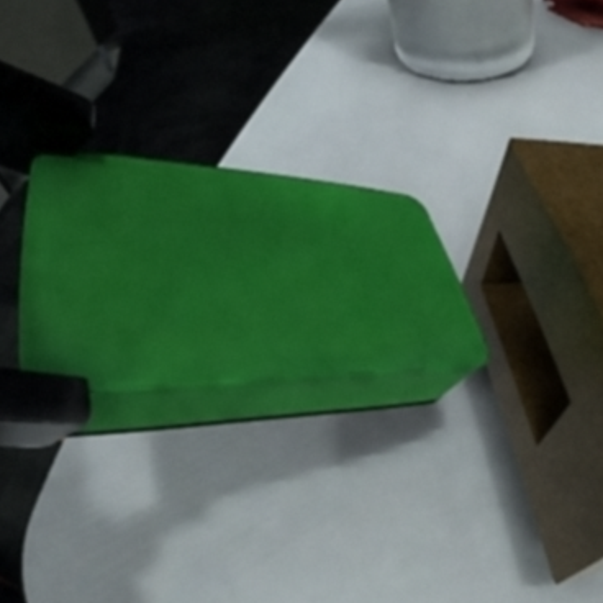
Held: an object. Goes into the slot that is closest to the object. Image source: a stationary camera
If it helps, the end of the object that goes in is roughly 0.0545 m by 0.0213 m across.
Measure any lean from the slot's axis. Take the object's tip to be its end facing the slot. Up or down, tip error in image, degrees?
Down 3°

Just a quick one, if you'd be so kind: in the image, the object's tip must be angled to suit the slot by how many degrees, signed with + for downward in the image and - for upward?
-3°

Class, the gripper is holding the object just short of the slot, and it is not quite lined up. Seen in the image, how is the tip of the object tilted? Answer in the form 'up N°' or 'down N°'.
down 3°

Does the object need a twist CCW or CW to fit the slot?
It needs a 7° twist CCW.

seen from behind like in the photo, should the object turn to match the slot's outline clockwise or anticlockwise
anticlockwise

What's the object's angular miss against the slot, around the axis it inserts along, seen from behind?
7 degrees clockwise

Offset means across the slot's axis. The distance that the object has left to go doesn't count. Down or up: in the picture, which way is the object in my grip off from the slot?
up

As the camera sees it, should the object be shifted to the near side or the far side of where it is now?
the near side

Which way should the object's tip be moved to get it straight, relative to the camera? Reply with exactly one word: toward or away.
toward
